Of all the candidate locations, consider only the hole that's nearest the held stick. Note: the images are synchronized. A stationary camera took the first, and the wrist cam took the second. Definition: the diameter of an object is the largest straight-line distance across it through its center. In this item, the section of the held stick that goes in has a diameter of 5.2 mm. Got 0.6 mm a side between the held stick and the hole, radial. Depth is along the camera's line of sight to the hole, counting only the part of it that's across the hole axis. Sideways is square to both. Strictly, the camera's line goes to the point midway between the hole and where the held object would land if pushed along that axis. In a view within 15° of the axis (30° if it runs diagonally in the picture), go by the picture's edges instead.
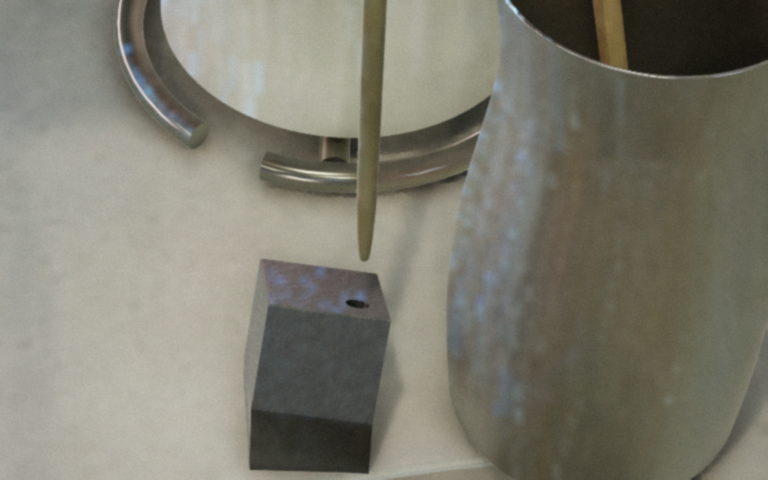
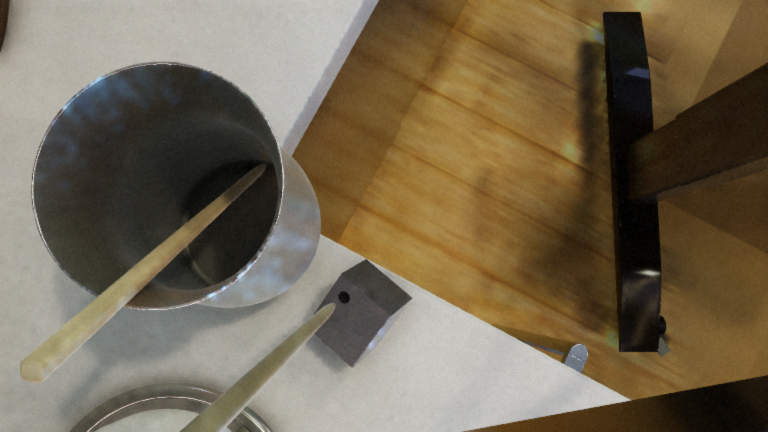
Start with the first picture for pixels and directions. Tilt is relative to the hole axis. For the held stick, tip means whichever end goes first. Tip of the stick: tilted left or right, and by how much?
Right by 6°

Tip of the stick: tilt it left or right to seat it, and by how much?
Left by 6°

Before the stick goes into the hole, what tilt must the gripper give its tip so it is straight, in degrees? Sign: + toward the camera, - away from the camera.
+20°

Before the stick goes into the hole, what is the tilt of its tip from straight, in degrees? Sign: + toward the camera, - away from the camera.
-20°
